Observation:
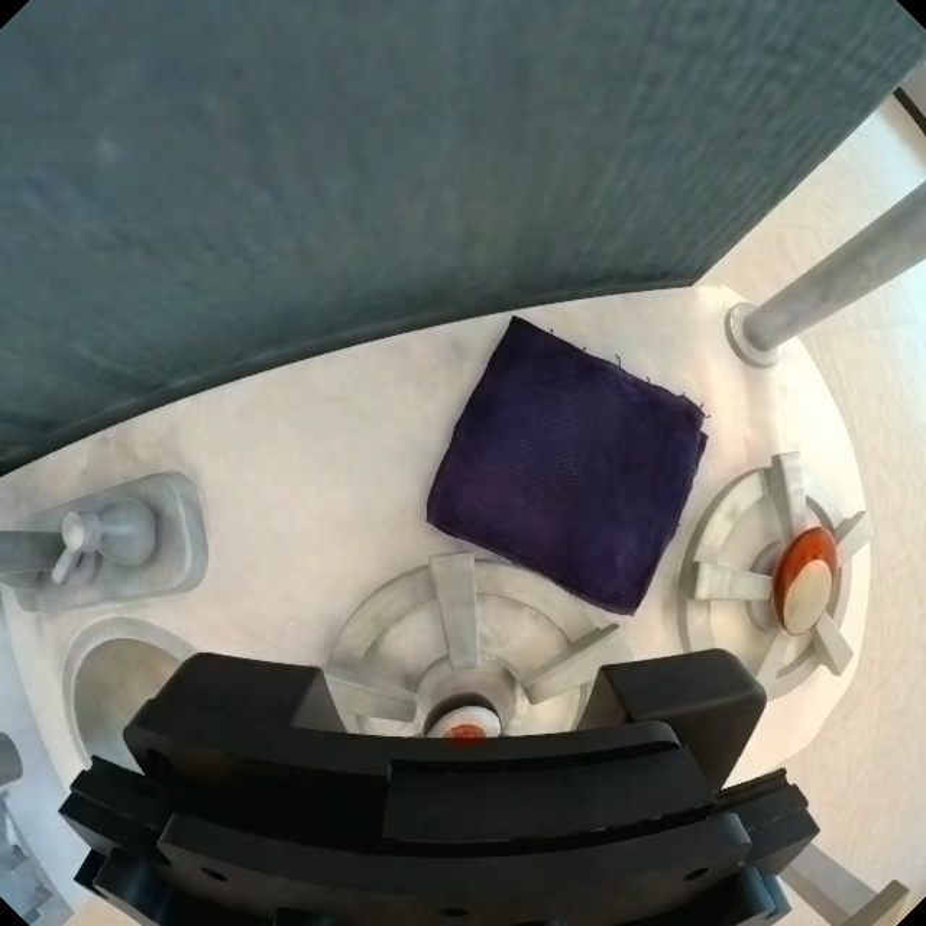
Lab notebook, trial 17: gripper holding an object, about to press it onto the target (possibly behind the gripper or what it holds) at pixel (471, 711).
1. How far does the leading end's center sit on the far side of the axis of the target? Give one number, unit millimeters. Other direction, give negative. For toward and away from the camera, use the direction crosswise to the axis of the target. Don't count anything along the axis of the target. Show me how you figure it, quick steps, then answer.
Leading end at [459, 727], target at [471, 711]
Gap along the axis ≈ 10.3 mm
Pushed straight on, it lands at [458, 717]
Its miss has a component of 5.3 px further from the camera
Scale that way ≈ 2.02 px/mm
Offset = 5.3 / 2.02 = 2.6 mm
=> 2.6
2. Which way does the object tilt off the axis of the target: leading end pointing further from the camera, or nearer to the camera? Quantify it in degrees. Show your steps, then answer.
If it were straight, the object would be seen about 27° from end-on
It's seen about 18° from end-on
Its rear end leans 27 - 18 = 9° nearer to the camera, so its leading end points further from the camera
=> further, 9°
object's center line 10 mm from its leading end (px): [461, 735]
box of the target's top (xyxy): [429, 673, 512, 745]
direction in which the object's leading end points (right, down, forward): [-0.10, 0.30, 0.95]
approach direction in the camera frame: [-0.04, 0.13, 0.99]
